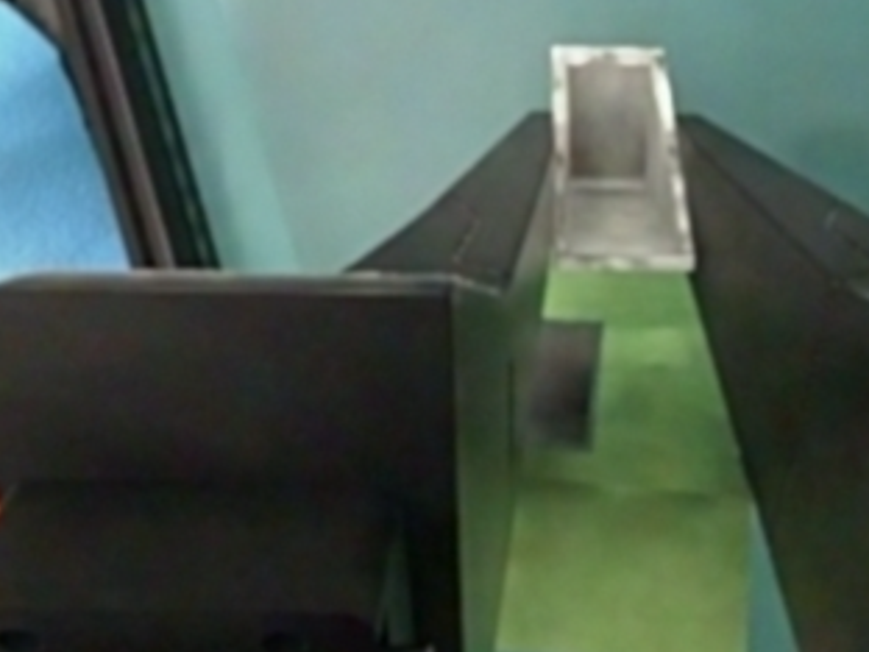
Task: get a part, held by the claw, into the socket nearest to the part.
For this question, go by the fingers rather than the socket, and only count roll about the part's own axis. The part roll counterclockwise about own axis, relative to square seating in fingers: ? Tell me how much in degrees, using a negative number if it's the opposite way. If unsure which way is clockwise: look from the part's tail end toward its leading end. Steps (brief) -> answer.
Across its leading end, its midline runs from x=552, y=231 to x=670, y=232
Square in the fingers, that would run from x=552, y=231 to x=670, y=232
So it's rolled about 0°
=> 0
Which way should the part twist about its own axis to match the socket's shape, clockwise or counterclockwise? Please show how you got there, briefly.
Across its leading end, its midline runs from x=552, y=231 to x=670, y=232
Matched to the socket, that would run from x=552, y=228 to x=671, y=235
So it's rolled about 8° counterclockwise
=> Clockwise
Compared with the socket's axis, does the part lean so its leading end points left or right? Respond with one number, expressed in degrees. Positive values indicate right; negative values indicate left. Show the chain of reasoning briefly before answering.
Leading end at x=611, y=231
20 mm back along its center line: x=615, y=105
If it were straight, that would be at x=614, y=104
The difference has a component of 1.0 px right
At about 6.57 px/mm, that's 1.0 / 6.57 = 0.2 mm
Its tail end leans asin(0.2 / 20) = 1° that way, so its leading end points left
=> -1
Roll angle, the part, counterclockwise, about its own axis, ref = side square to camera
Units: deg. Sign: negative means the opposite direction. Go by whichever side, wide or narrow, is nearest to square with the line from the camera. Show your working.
Across its leading end, its midline runs from x=552, y=231 to x=670, y=232
Square to the camera, that would run from x=552, y=228 to x=671, y=234
So it's rolled about 7° counterclockwise
=> 7
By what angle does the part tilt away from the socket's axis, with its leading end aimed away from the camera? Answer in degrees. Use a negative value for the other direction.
1
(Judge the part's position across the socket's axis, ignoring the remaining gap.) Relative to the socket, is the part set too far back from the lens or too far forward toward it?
Too far back from the lens, 5.3 mm.
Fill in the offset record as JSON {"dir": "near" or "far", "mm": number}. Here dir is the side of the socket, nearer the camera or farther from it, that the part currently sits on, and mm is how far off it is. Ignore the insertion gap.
{"dir": "far", "mm": 5.3}
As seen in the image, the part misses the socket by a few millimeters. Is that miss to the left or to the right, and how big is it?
To the right, 12.4 mm
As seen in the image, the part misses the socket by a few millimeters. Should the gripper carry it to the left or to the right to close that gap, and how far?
To the left, 12.4 mm
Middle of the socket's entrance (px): x=529, y=371
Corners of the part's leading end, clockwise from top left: x=550, y=199, x=653, y=200, x=693, y=274, x=555, y=273
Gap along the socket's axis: 20.3 mm
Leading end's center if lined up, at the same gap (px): x=530, y=241
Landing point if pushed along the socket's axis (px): x=609, y=355
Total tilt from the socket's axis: 1 degree
